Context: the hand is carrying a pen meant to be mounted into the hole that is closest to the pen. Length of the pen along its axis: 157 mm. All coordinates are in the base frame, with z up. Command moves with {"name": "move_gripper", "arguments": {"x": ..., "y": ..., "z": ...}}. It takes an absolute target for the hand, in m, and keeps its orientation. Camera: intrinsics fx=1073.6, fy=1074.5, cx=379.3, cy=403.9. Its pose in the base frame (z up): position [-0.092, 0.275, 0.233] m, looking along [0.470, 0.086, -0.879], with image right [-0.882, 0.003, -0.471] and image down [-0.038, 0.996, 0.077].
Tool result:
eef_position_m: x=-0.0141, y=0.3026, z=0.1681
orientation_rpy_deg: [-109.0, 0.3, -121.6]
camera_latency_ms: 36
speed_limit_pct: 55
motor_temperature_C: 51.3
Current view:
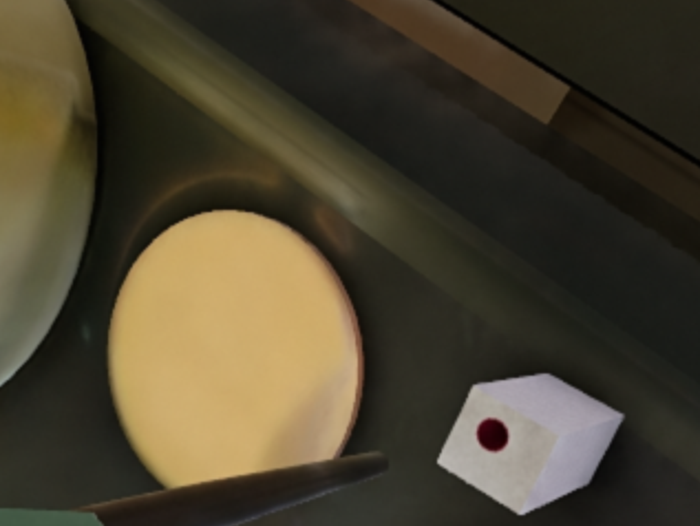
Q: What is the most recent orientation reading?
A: [-109.0, 0.3, -121.6]
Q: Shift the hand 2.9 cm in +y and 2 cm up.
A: {"name": "move_gripper", "arguments": {"x": -0.0141, "y": 0.3316, "z": 0.1881}}
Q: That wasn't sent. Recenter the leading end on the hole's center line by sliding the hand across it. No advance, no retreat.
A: {"name": "move_gripper", "arguments": {"x": -0.0203, "y": 0.3012, "z": 0.1681}}
